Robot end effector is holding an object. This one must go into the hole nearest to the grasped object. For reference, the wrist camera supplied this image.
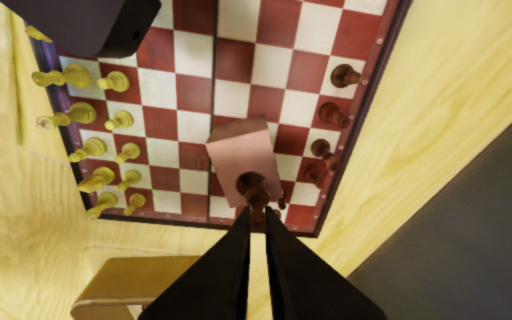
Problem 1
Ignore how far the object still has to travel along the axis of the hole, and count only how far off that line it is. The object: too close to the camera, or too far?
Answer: Too far
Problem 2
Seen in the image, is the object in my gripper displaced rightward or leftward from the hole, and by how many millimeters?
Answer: Rightward, 4 mm
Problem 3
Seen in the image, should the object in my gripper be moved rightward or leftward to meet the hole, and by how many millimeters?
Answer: Leftward, 4 mm
